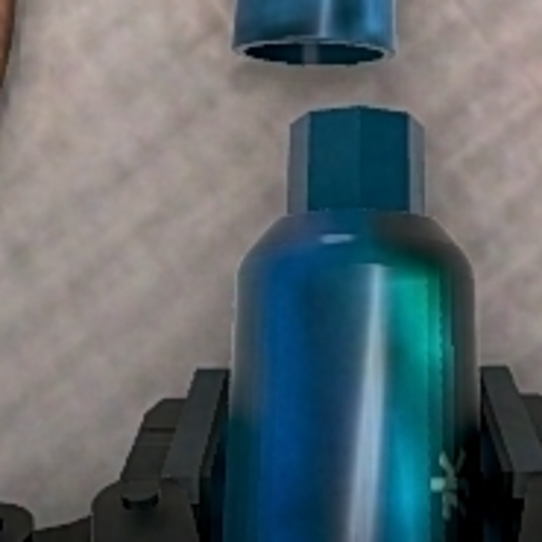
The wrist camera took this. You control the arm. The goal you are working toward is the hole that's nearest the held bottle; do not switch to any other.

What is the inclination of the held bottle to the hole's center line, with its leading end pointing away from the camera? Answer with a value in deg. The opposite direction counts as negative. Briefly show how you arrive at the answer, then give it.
If it were straight, the held bottle would be seen about 85° from end-on
It's seen about 73° from end-on
Its back end leans 85 - 73 = 12° closer to the camera, so its leading end points farther from the camera
Answer: +12
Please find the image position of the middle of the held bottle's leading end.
(357, 125)
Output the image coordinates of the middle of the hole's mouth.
(314, 54)
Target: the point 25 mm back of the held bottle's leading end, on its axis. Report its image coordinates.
(355, 269)
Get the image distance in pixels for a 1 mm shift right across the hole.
5.7
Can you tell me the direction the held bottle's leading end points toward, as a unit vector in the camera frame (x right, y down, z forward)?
[0.00, -0.94, 0.34]
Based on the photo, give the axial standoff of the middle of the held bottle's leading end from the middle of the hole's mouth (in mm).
12.5
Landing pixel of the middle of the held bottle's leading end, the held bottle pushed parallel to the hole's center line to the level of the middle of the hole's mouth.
(358, 54)
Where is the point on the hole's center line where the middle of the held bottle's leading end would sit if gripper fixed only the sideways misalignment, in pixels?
(312, 125)
